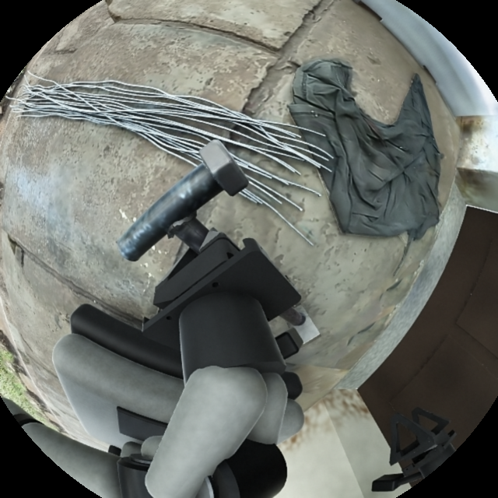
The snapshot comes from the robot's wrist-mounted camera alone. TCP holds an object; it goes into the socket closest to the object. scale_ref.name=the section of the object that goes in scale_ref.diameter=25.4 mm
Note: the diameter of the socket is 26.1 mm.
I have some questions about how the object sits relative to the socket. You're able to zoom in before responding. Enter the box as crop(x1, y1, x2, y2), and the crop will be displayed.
crop(220, 280, 320, 380)
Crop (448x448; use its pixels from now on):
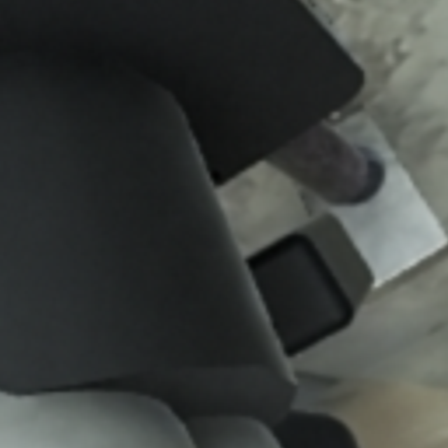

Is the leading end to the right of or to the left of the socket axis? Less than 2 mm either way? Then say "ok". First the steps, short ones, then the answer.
Leading end at (340, 176), socket at (352, 174)
Gap along the axis ≈ 10.5 mm
Pushed straight in, it lands at (345, 183)
Its miss has a component of 8.6 px to the left
Scale that way ≈ 2.37 px/mm
Offset = 8.6 / 2.37 = 3.6 mm
So: Left

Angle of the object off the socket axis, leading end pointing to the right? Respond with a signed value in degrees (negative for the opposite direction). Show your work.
Leading end at (340, 176)
30 mm back along its center line: (311, 153)
If it were straight, that would be at (324, 153)
The difference has a component of 12.7 px to the left
At about 2.59 px/mm, that's 12.7 / 2.59 = 4.9 mm
Its back end leans asin(4.9 / 30) = 9° that way, so its leading end points to the right
So: 9

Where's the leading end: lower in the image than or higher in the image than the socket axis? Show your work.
Leading end at (340, 176), socket at (352, 174)
Gap along the axis ≈ 10.5 mm
Pushed straight in, it lands at (345, 183)
Its miss has a component of 7.2 px toward the bottom of the picture
Scale that way ≈ 2.23 px/mm
Offset = 7.2 / 2.23 = 3.2 mm
So: Lower
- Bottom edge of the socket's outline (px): (356, 204)
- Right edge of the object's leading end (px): (369, 168)
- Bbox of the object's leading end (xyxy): [311, 147, 369, 205]
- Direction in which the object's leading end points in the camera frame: [0.55, 0.57, 0.61]
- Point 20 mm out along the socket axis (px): (343, 160)
